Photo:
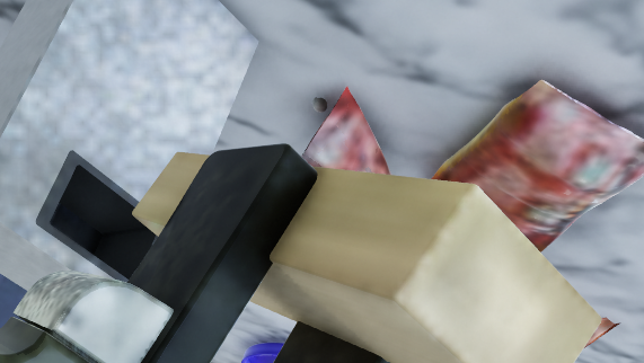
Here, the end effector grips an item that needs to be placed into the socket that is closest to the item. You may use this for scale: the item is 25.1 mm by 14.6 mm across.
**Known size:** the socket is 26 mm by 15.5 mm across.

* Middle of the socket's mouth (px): [107, 225]
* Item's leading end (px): [201, 222]
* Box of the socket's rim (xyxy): [48, 163, 159, 284]
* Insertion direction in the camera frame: [-0.61, 0.06, 0.79]
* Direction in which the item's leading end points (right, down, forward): [-0.35, -0.16, 0.92]
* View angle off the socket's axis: 36 degrees
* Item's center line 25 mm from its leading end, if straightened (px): [303, 208]
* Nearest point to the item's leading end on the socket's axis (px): [212, 208]
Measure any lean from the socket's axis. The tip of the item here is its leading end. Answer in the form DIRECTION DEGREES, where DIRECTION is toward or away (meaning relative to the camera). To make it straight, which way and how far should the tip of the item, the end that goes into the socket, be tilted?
toward 19
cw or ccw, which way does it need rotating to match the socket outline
ccw
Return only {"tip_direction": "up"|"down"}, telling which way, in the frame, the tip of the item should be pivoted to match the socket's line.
{"tip_direction": "down"}
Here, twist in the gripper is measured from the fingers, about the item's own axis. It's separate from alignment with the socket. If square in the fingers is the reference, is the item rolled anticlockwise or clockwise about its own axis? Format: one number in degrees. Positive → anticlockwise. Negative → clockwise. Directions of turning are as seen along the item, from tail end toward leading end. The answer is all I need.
0
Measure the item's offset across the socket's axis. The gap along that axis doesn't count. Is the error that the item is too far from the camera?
No
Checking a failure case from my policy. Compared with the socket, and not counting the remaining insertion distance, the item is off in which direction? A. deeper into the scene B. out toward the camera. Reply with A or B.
B
